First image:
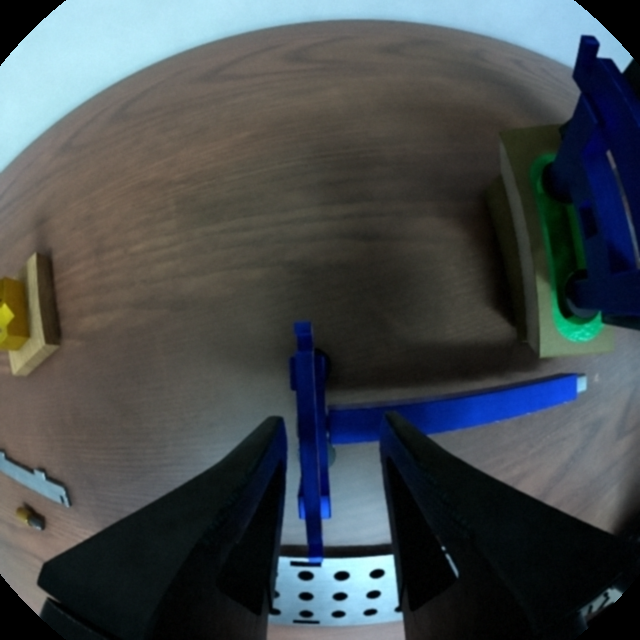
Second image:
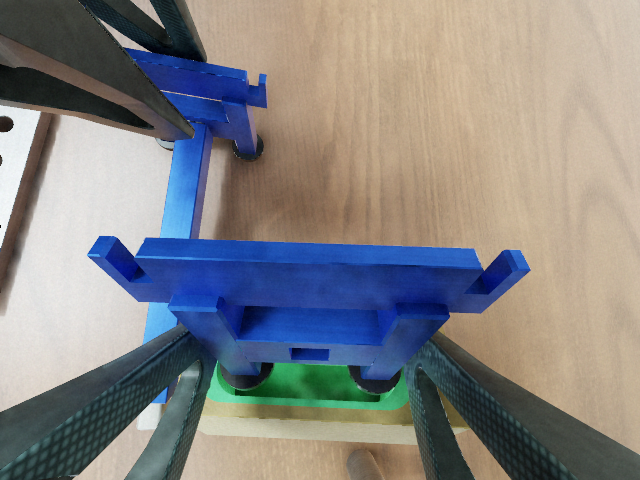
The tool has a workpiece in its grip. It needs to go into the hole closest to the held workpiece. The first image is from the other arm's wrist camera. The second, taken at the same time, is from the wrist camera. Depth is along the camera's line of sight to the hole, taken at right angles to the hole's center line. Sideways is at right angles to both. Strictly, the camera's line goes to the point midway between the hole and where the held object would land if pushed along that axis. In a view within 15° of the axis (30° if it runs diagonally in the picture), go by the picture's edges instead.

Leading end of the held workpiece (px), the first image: (574, 237)
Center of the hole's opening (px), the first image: (572, 242)
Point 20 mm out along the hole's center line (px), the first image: (584, 234)
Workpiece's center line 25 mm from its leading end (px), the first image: (592, 224)
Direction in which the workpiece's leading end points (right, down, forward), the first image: [0.53, -0.07, 0.85]
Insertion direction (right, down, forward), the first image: [0.58, -0.07, 0.81]
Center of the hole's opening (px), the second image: (306, 366)
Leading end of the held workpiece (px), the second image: (311, 363)
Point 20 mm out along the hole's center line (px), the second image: (306, 348)
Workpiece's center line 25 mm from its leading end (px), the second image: (310, 344)
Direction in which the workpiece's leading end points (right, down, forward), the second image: [-0.02, 0.62, 0.78]
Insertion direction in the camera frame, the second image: [-0.02, 0.67, 0.75]
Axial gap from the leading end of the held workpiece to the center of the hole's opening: 4.0 mm
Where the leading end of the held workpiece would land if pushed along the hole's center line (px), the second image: (311, 366)
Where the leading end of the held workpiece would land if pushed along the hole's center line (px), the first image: (572, 238)
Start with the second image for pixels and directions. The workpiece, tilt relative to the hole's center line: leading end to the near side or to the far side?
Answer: Far side
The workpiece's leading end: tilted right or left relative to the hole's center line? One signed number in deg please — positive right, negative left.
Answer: 0
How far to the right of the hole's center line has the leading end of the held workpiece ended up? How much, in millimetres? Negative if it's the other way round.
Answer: +1.8
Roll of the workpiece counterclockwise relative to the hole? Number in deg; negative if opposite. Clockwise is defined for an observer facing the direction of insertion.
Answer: +1
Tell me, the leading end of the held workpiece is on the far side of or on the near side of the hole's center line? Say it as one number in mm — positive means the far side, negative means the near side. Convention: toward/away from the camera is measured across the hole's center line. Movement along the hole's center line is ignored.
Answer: -0.3
